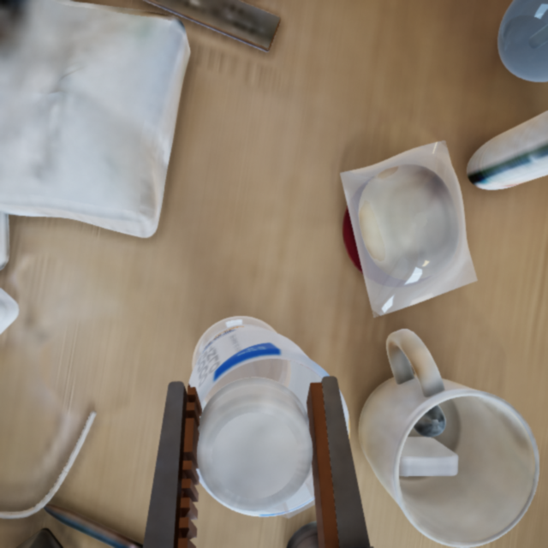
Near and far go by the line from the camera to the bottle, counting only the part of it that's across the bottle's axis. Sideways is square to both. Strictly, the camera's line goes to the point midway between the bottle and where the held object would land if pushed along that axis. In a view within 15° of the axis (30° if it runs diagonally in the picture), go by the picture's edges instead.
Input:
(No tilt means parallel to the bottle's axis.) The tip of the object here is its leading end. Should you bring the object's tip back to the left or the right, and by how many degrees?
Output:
The left, 5°
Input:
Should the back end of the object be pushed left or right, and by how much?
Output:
Right, 5°
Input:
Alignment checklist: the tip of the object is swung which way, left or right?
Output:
right
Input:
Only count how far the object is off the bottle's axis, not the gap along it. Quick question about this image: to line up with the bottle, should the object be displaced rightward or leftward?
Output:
It should be displaced rightward.
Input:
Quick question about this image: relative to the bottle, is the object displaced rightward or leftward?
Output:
It's displaced leftward.
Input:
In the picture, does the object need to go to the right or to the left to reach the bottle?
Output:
It needs to go to the right.
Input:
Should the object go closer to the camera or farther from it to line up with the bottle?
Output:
Farther
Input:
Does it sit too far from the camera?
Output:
No.
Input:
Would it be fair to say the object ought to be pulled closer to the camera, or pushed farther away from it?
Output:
pushed
